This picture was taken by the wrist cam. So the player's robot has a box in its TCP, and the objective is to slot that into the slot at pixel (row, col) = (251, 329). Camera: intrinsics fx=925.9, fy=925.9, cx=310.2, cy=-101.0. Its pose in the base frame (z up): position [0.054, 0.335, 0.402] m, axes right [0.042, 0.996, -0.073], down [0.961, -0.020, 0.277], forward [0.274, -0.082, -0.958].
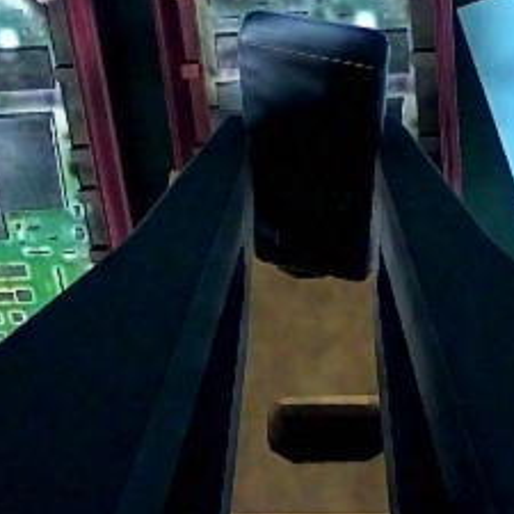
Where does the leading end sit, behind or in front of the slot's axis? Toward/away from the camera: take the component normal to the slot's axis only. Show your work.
Leading end at (313, 258), slot at (329, 251)
Gap along the axis ≈ 28.3 mm
Pushed straight in, it lands at (334, 332)
Its miss has a component of 78.7 px toward the viewer
Scale that way ≈ 6.19 px/mm
Offset = 78.7 / 6.19 = 12.7 mm
Final answer: in front
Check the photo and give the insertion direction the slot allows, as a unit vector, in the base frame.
[0.86, 0.05, -0.50]
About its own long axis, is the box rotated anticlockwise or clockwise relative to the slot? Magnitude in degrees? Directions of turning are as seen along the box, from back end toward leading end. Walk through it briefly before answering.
Across its leading end, its midline runs from (256, 246) to (371, 270)
Matched to the slot, that would run from (254, 257) to (371, 259)
So it's rolled about 12° clockwise
Final answer: clockwise, 12°
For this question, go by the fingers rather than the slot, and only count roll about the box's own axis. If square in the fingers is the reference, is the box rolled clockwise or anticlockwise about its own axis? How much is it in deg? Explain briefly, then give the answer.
Across its leading end, its midline runs from (256, 246) to (371, 270)
Square in the fingers, that would run from (254, 258) to (371, 258)
So it's rolled about 13° clockwise
Final answer: clockwise, 13°
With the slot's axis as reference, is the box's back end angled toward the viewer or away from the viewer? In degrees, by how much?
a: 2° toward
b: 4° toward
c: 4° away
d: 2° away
c
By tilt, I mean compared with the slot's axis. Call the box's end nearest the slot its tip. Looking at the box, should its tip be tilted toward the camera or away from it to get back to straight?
away
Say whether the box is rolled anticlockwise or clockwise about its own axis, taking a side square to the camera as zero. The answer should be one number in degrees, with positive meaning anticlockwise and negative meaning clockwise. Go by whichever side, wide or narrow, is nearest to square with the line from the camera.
-13
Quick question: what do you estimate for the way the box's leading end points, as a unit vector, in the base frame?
[0.91, -0.07, -0.41]
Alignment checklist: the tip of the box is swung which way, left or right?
left
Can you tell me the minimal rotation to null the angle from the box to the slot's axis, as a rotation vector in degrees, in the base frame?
[3, 6, 6]
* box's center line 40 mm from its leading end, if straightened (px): (267, 101)
